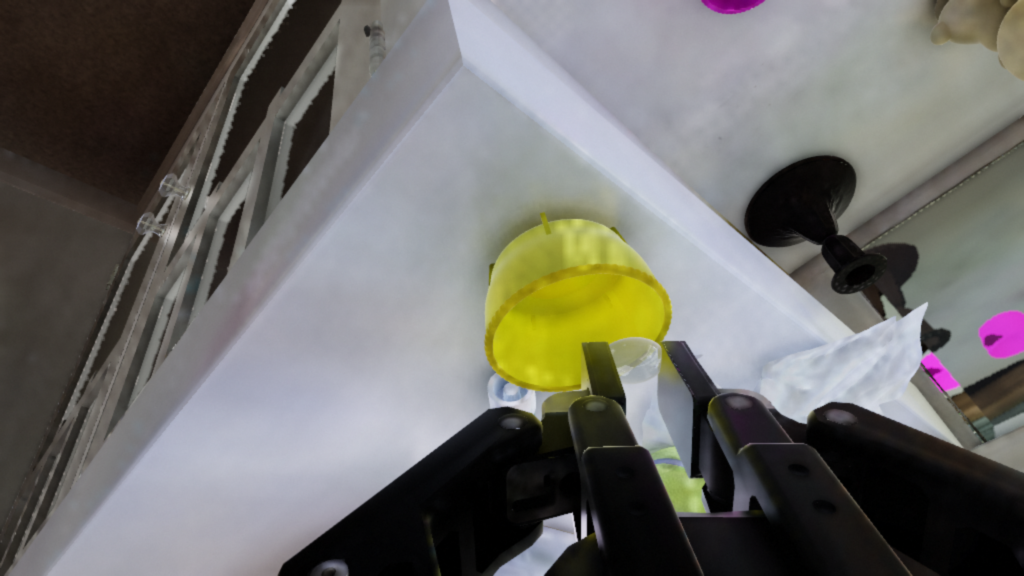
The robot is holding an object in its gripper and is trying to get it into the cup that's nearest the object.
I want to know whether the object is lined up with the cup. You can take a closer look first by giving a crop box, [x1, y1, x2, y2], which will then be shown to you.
[410, 76, 910, 576]
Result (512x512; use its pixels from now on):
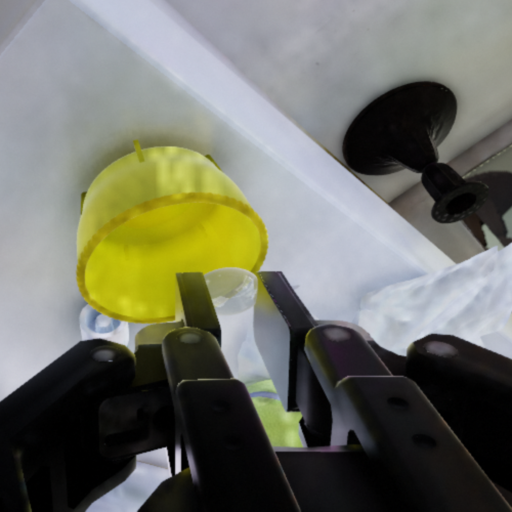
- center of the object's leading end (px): [225, 283]
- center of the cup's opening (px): [173, 267]
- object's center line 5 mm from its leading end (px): [228, 298]
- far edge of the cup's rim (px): [192, 313]
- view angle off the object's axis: 56.4°
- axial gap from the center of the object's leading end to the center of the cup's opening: 11.0 mm
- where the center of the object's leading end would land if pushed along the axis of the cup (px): [214, 254]
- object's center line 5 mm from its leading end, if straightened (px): [231, 297]
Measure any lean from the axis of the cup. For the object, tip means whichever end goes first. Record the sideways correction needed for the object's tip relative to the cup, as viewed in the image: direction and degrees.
Left, 9.9°
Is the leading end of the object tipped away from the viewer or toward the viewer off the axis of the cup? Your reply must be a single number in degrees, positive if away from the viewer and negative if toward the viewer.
-0.3
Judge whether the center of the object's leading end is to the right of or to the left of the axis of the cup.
right
